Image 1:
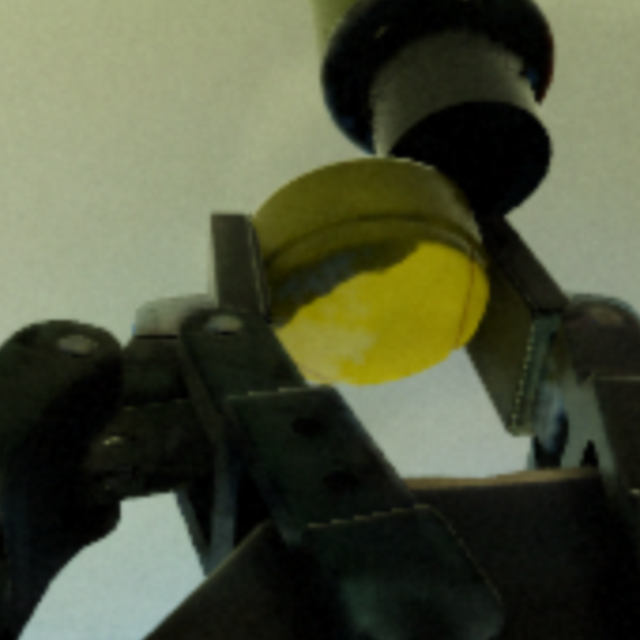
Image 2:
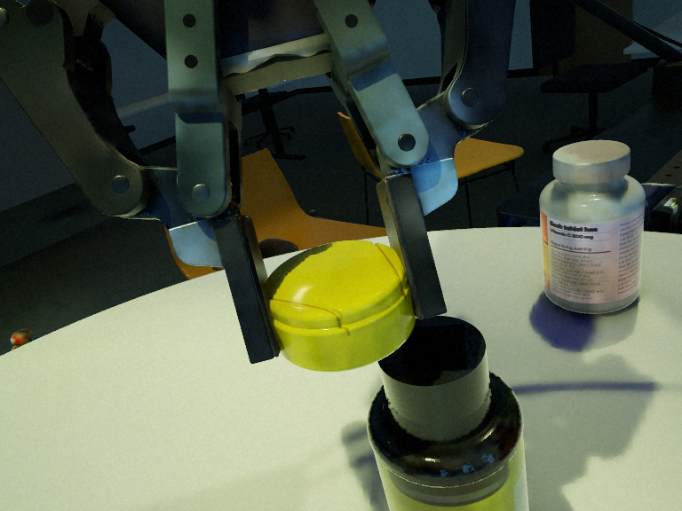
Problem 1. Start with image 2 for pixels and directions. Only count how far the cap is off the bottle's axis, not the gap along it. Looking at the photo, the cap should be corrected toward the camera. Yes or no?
No
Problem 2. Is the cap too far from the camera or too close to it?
Too close to the camera, by 3.6 mm.
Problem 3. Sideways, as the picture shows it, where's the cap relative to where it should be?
Too far left
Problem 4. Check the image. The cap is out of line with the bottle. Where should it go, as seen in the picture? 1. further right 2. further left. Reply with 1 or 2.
1
